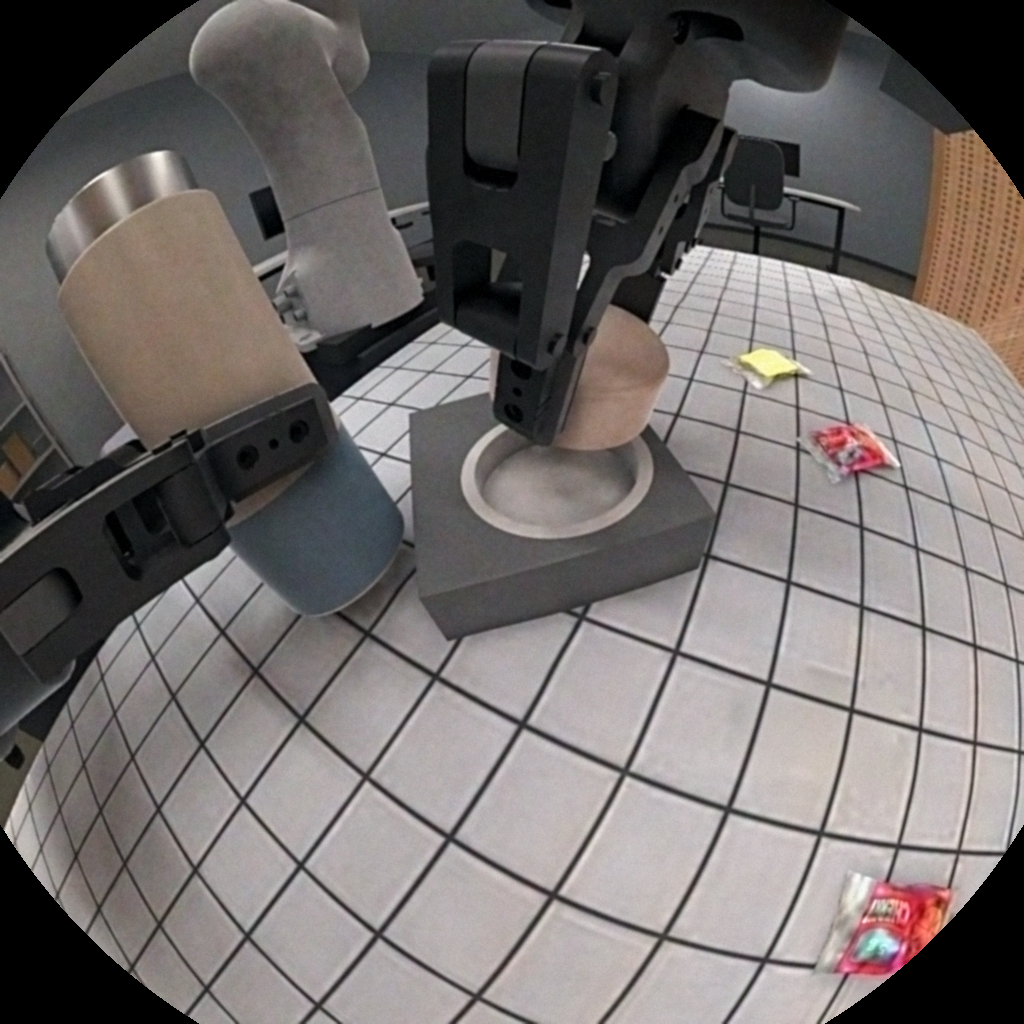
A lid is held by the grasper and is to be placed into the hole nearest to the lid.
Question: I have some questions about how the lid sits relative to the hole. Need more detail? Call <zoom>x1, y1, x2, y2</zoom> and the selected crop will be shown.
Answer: <zoom>450, 290, 770, 610</zoom>
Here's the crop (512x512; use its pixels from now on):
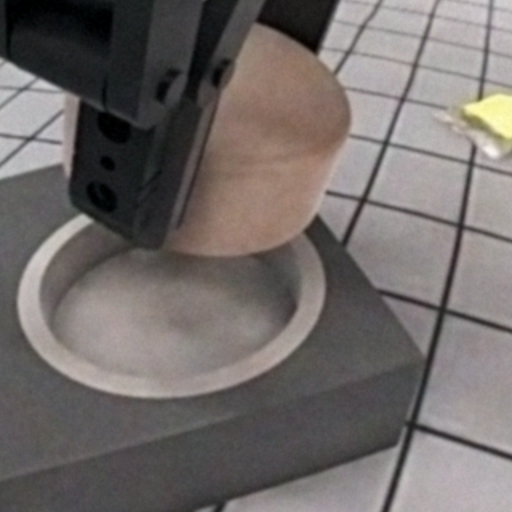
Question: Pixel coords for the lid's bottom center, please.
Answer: [194, 159]
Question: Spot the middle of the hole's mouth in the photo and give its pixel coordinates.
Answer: [169, 275]
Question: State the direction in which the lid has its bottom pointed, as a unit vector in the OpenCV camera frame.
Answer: [-0.07, 0.55, 0.83]
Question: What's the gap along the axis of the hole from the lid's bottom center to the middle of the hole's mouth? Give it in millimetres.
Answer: 25 mm
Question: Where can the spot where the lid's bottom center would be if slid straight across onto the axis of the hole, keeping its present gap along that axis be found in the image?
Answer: [160, 193]
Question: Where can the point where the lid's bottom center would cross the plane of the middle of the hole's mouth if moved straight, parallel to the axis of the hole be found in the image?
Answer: [200, 239]
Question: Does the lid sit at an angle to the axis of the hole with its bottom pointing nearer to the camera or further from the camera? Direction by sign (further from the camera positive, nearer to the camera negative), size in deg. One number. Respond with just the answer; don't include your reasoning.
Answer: 9
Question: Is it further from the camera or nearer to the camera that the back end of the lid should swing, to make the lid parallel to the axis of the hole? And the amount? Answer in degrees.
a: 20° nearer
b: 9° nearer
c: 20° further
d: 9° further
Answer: d
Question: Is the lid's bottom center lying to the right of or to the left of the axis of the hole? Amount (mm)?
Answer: 9 mm right
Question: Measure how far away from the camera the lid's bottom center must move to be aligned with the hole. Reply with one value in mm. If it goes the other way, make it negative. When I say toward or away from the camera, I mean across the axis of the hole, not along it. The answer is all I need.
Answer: -14
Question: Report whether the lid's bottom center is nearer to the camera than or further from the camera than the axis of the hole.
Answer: Further
